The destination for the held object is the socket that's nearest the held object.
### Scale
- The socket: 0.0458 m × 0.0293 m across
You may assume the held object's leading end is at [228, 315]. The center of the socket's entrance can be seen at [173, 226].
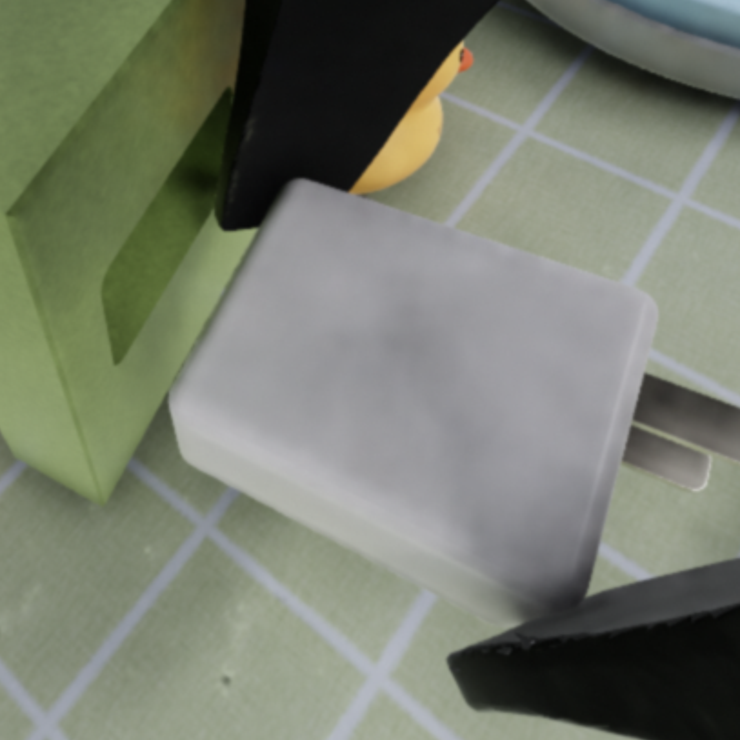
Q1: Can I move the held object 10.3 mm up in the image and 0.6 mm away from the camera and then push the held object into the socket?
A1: No. Roll the held object 4° clockwise, as seen from its rear end. Then make that move, and guide it straight in.
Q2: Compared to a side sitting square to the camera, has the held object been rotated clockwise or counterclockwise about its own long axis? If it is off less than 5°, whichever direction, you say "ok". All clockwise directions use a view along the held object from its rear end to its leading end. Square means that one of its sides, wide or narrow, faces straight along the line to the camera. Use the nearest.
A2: Clockwise
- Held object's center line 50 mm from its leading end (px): [568, 461]
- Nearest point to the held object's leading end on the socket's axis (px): [252, 257]
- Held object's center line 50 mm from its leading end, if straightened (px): [565, 459]
